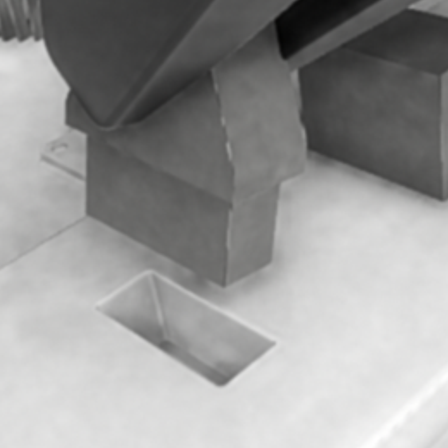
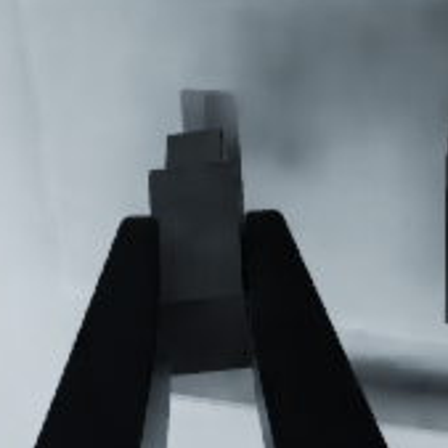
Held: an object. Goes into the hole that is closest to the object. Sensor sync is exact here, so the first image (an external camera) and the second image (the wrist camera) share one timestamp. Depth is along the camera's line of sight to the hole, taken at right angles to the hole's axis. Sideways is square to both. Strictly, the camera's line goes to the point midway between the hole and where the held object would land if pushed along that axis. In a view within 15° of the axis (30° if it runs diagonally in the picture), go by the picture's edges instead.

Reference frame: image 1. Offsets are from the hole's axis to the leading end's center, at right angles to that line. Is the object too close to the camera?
No.

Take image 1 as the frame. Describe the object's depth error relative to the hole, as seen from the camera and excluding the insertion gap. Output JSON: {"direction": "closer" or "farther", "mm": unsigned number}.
{"direction": "farther", "mm": 1}

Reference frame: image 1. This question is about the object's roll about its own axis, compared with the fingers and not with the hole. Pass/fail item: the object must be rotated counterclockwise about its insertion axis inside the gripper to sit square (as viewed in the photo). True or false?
False

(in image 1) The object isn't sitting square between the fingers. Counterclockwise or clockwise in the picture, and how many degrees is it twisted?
Counterclockwise, 6°

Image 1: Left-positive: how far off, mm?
-1 mm

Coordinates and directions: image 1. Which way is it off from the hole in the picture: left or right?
Right

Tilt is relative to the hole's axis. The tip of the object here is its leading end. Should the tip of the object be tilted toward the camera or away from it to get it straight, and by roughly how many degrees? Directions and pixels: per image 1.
Away from the camera, 5°

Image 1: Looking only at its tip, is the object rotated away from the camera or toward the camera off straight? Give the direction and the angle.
Toward the camera, 5°

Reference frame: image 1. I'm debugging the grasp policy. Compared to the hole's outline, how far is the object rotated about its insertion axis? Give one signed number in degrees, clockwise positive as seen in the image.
-5°

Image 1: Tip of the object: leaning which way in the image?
Left

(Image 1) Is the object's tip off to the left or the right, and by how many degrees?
The left, 14°
